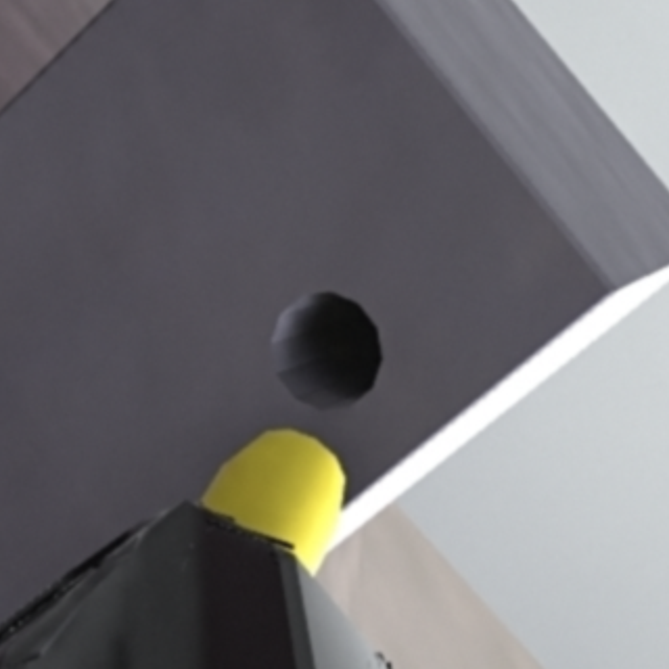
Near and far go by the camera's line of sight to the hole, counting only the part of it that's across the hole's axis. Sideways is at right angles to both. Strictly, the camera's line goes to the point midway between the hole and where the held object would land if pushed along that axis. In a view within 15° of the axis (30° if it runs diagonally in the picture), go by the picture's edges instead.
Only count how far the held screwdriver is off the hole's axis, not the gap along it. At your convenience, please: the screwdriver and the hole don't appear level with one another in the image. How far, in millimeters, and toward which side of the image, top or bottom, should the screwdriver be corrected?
Toward the top, 6.8 mm
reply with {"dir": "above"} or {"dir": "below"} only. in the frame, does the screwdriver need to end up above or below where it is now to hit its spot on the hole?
{"dir": "above"}
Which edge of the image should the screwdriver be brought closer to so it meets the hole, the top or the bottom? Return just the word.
top
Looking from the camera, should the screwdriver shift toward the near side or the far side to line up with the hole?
Far side
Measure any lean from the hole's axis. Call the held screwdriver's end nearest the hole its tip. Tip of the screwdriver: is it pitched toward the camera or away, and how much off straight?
Toward, 16°
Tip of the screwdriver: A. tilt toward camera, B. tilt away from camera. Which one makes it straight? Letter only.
B
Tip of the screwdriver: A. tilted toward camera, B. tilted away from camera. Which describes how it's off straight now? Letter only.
A
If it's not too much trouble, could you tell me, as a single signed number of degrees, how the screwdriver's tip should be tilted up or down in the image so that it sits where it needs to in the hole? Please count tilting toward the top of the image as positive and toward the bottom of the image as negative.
-25°
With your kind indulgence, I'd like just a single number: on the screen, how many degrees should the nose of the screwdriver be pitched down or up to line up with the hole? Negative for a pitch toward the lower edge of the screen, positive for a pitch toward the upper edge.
-25°
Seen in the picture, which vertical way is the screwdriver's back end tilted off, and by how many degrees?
Down, 25°
